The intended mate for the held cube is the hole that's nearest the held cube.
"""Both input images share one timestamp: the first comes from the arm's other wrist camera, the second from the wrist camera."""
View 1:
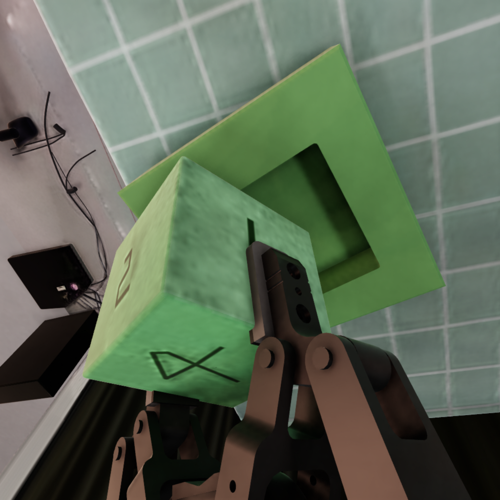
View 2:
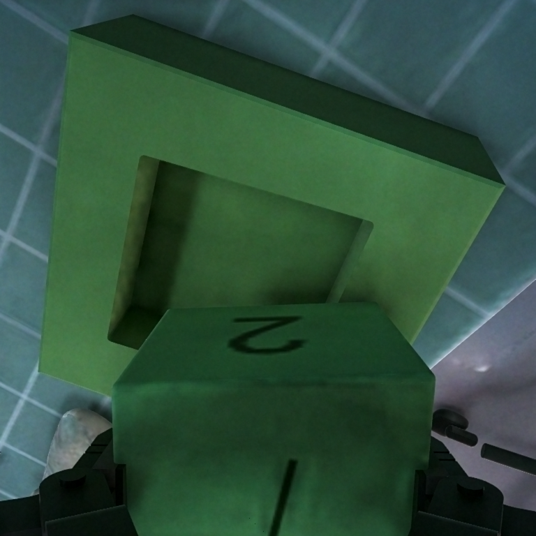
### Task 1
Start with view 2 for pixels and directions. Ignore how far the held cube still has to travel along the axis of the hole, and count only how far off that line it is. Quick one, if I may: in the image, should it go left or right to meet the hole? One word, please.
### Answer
left
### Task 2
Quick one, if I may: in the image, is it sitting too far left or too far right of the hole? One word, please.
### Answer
right
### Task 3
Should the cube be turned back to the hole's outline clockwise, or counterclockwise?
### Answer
clockwise
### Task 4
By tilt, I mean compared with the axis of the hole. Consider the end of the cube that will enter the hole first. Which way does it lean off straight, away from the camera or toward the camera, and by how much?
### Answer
Away from the camera, 22°
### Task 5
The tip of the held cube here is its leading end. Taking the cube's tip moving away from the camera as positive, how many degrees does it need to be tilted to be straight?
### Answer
-22°
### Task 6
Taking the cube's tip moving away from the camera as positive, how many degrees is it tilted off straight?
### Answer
22°
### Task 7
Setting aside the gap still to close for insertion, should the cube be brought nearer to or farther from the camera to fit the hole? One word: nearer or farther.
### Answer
nearer
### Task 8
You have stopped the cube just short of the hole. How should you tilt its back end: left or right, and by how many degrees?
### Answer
Left, 3°
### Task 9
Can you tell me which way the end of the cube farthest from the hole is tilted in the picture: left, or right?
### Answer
Right
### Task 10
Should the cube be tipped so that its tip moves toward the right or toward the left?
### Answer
Its tip should move toward the right.
